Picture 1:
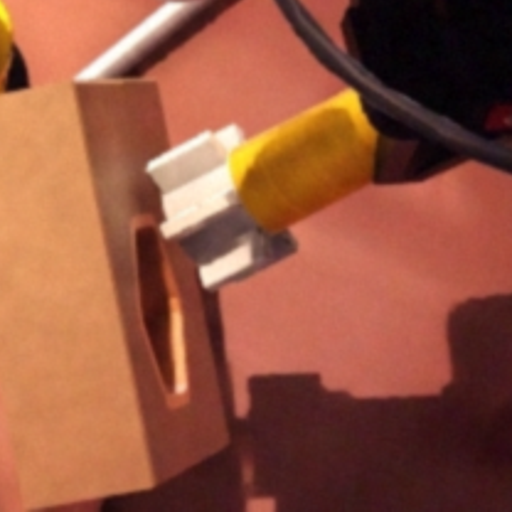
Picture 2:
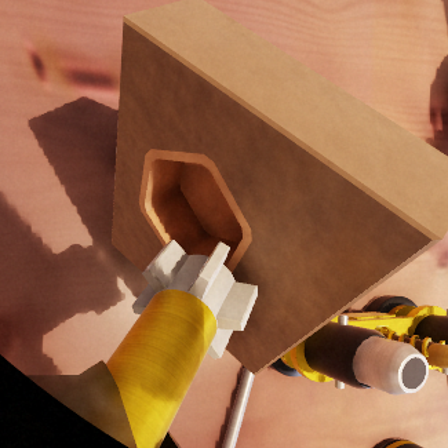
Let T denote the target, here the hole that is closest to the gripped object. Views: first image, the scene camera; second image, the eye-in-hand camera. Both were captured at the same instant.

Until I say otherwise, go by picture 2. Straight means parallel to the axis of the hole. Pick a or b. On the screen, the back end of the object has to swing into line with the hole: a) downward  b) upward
b
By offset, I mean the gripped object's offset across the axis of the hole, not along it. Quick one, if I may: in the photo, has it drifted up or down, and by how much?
Down, 18.6 mm
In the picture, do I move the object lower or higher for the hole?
Move it higher in the picture.
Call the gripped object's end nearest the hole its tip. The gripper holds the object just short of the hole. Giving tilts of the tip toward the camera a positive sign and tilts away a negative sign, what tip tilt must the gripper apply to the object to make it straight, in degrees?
+16°
